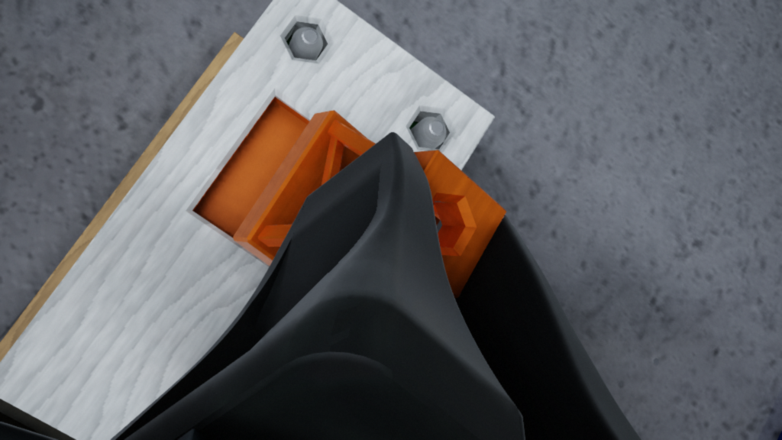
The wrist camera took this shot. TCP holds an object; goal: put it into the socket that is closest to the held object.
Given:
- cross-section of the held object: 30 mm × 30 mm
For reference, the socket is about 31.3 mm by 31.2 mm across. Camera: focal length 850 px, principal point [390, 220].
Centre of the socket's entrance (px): [295, 192]
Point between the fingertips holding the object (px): [419, 204]
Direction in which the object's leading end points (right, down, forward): [-0.51, -0.03, 0.86]
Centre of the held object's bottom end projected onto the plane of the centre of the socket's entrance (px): [318, 227]
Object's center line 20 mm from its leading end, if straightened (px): [352, 201]
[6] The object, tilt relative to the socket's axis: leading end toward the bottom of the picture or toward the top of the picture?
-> Up
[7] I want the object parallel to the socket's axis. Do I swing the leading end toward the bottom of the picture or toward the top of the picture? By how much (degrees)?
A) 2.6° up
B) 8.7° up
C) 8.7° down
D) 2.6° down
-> C
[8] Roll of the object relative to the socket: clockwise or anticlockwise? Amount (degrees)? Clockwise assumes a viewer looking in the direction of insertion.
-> 1.3° anticlockwise
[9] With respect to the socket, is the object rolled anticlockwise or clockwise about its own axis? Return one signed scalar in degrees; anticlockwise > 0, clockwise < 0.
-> 1.3
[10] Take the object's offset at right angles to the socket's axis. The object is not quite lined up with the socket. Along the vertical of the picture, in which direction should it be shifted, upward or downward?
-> Upward
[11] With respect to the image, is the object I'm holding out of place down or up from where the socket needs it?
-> down
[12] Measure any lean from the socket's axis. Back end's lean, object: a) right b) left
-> a
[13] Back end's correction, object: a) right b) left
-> b
